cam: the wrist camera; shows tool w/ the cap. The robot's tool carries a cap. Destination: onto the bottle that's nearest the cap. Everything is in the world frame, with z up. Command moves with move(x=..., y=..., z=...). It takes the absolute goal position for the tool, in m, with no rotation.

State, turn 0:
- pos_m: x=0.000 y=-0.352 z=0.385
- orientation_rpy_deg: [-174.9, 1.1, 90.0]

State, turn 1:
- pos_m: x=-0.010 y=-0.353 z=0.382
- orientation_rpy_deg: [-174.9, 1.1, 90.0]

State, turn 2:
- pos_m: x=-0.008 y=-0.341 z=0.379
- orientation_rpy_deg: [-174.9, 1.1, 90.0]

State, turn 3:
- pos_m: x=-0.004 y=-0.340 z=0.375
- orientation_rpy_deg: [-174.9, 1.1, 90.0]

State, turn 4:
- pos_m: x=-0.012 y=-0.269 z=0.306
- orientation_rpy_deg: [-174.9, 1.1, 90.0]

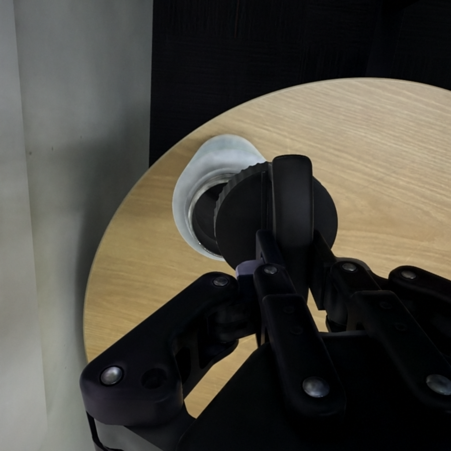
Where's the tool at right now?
x=-0.012 y=-0.269 z=0.306

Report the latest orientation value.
[-174.9, 1.1, 90.0]

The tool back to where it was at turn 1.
move(x=-0.010, y=-0.353, z=0.382)

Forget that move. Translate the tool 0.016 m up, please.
move(x=-0.012, y=-0.269, z=0.322)
